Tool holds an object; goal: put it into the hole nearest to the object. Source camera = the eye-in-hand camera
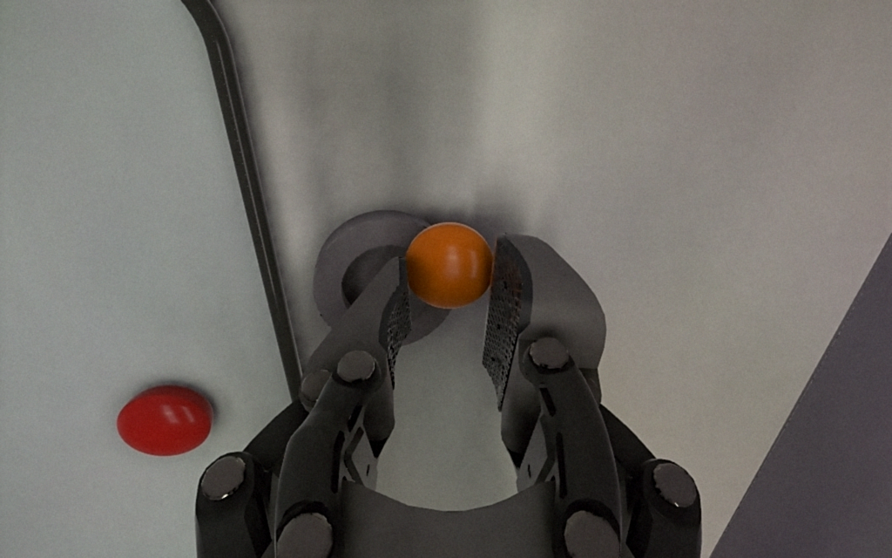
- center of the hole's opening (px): (389,288)
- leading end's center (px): (449,261)
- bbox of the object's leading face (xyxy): [407, 221, 491, 299]
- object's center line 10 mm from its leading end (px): (449,273)
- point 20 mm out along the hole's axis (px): (394,316)
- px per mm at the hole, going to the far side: 2.4
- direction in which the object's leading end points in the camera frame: [0.00, -0.41, 0.91]
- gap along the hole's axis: 6.2 mm
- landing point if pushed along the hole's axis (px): (445,255)
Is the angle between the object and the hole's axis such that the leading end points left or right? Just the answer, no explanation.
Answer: right
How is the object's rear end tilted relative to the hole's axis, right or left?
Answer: left
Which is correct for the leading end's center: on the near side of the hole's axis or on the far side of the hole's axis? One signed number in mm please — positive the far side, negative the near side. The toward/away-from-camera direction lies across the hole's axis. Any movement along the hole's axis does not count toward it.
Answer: -4.8
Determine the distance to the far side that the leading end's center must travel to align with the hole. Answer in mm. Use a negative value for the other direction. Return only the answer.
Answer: 4.8
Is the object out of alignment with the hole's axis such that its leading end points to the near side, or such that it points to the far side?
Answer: far side
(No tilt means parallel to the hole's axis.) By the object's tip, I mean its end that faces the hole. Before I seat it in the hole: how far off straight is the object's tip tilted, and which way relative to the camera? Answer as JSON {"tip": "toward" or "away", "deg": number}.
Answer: {"tip": "away", "deg": 5.1}
